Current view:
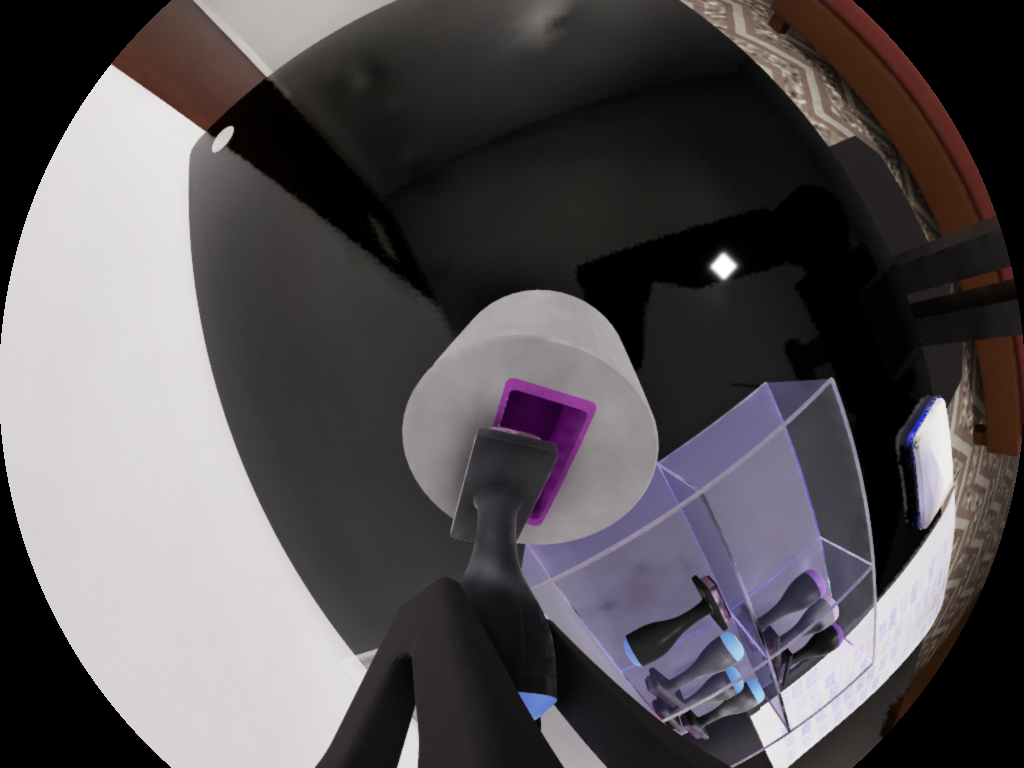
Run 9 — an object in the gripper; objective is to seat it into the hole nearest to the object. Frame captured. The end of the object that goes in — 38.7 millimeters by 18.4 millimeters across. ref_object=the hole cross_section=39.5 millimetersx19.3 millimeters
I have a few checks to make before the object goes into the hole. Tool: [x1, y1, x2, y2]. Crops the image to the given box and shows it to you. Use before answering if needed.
[330, 280, 730, 680]
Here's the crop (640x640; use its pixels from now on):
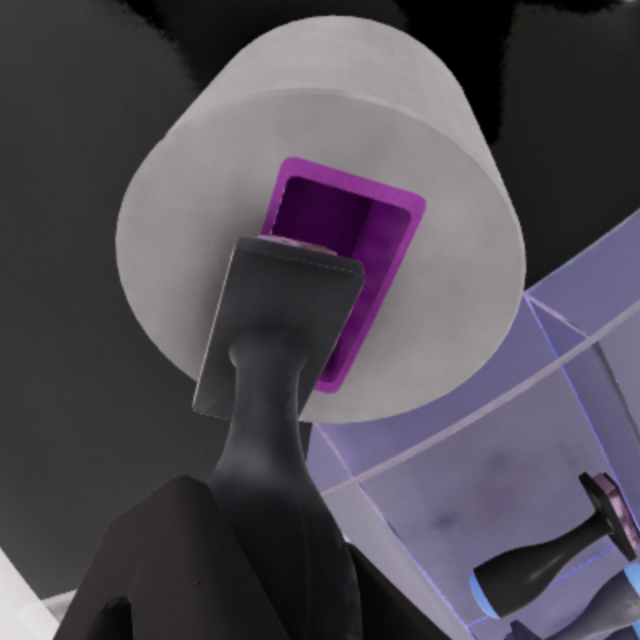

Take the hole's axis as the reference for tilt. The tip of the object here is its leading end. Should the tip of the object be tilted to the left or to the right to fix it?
The tip should be tilted to the right.

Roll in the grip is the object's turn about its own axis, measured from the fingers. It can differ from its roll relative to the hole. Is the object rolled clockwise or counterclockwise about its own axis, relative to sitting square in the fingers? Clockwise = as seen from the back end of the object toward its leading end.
Counterclockwise

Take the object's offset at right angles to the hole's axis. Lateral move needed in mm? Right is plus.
6 mm

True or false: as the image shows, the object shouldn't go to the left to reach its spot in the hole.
True

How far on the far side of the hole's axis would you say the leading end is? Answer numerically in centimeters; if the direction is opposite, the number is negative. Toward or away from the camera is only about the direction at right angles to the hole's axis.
0.5

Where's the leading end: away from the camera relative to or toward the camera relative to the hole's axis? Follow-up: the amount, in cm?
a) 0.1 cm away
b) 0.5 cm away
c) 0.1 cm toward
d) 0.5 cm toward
b

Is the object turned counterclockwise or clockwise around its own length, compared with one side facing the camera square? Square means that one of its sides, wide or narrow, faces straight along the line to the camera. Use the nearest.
Clockwise

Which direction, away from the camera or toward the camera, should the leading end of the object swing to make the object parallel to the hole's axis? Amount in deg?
Away, 2°

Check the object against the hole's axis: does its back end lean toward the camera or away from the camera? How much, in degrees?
Away, 2°
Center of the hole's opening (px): (314,293)
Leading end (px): (270,316)
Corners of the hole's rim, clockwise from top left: (288,173), (414,211), (333,384), (233,355)
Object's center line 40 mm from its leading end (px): (258,546)
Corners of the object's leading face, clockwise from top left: (257,228), (338,246), (281,384), (215,371)
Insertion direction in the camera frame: [0.14, -0.43, 0.89]
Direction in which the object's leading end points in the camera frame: [0.01, -0.49, 0.87]
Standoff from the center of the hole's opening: 0.3 cm
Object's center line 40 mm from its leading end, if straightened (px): (213,533)
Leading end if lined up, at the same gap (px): (312,303)
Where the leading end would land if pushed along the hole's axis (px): (273,307)
